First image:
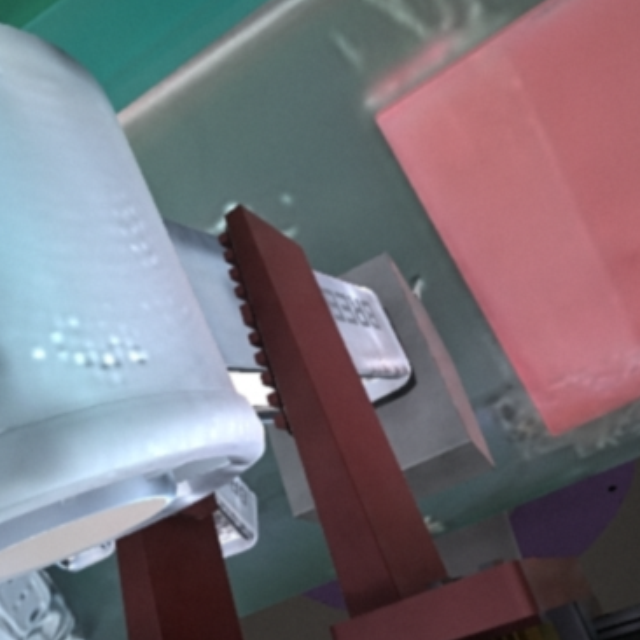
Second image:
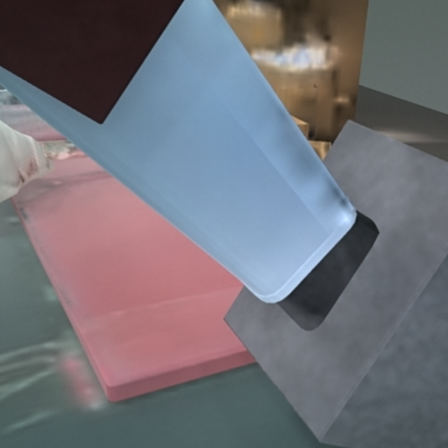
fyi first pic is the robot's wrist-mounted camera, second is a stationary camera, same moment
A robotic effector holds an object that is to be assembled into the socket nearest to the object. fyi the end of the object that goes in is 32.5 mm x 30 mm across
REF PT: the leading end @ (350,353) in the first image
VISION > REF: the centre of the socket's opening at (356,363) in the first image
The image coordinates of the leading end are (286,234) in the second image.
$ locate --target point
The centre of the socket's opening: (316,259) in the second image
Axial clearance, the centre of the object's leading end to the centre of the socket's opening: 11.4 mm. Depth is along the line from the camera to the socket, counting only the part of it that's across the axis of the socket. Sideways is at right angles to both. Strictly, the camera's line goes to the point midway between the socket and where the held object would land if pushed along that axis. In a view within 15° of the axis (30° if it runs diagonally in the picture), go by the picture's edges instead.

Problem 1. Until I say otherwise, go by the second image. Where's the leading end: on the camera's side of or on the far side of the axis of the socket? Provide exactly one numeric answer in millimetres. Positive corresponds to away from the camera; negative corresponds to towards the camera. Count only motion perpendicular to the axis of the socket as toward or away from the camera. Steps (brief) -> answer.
The second image: leading end at (286,234), socket at (316,259)
The first image: leading end at (350,353), socket at (356,363)
Let g be the gap along the axis, d the offset away from the second image's camera, and s the offset downward in the second image
s ≈ -1.7 mm
In the second image it looks 9.8 mm out along the axis: 0.78 g + 0.63 d = 9.8
In the first image it looks -1.0 mm across the axis (down is positive): -0.96 d - 0.27 s = -1.0
Solving: g = 11.3 mm, d = 1.5 mm
Final answer: 1.5
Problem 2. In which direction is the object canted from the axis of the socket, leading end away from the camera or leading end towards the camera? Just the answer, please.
away
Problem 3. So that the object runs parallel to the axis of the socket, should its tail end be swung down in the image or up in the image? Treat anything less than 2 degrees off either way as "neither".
down
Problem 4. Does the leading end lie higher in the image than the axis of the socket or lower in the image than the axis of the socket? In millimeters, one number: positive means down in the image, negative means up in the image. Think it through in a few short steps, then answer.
Leading end at (286,234), socket at (316,259)
Gap along the axis ≈ 11.4 mm
Pushed straight in, it lands at (316,251)
Its miss has a component of 6.4 px up in the image
Scale that way ≈ 3.71 px/mm
Offset = 6.4 / 3.71 = 1.7 mm
Final answer: -1.7
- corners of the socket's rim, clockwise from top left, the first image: (299,341), (382,299), (421,387), (330,429)
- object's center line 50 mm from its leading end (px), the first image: (267,342)
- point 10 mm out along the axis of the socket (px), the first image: (345,352)
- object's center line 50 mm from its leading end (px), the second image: (145,83)
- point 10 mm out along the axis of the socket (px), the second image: (289,244)
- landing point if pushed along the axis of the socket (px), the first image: (363,365)
